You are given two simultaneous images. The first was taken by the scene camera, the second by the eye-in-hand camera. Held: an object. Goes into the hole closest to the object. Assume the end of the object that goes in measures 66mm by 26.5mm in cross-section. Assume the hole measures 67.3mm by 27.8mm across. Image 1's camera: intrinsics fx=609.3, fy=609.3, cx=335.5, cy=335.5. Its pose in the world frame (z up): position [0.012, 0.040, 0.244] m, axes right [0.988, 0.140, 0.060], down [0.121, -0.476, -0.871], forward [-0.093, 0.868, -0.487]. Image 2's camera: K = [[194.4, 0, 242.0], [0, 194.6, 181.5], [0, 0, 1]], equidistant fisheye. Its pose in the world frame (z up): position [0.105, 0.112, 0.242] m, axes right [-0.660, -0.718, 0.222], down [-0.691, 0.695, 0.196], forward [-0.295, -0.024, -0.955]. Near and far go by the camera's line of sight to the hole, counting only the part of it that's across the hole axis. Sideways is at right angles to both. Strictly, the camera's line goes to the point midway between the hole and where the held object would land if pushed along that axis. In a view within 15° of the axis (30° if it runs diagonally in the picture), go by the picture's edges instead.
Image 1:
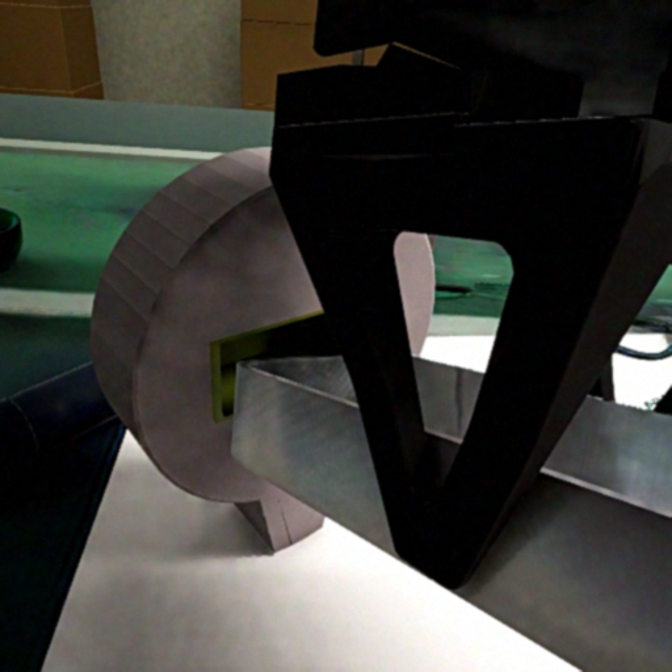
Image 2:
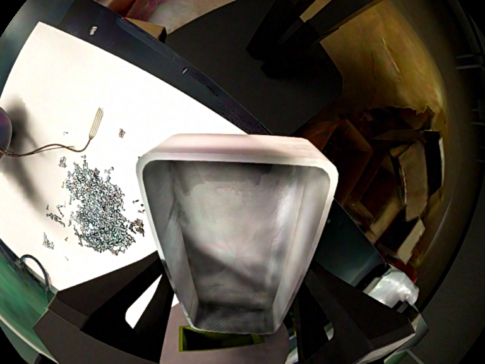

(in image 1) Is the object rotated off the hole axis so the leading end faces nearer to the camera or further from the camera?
Further
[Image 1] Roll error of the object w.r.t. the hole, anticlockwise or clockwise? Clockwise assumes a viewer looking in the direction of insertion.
Clockwise
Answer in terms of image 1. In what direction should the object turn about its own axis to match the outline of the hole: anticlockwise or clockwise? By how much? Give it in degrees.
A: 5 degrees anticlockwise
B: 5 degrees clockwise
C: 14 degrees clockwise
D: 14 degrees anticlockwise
D
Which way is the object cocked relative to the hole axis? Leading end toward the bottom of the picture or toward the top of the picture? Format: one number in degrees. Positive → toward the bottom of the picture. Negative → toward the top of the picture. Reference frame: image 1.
13
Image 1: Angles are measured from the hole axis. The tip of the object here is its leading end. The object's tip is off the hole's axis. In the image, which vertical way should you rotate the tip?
Up
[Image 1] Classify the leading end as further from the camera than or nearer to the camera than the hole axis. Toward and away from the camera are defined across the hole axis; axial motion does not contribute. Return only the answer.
Nearer
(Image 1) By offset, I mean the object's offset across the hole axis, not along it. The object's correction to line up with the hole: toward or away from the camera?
Away
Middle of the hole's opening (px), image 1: (308, 352)
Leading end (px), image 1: (318, 397)
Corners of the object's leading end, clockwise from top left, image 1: (235, 360), (391, 351), (383, 426), (229, 453)
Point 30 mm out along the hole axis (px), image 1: (364, 394)
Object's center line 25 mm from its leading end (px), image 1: (374, 418)
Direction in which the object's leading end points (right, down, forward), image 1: [-0.65, -0.16, 0.75]
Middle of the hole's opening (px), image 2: (220, 336)
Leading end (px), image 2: (234, 319)
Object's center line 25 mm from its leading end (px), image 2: (234, 307)
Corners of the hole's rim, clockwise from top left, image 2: (182, 326), (252, 320), (261, 342), (182, 350)
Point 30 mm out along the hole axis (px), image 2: (218, 316)
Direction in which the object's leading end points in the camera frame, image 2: [-0.03, 0.89, 0.45]
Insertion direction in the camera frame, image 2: [-0.03, 0.98, 0.19]
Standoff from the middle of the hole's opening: 23.2 mm
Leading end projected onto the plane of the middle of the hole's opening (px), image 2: (234, 334)
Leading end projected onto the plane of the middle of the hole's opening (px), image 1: (276, 363)
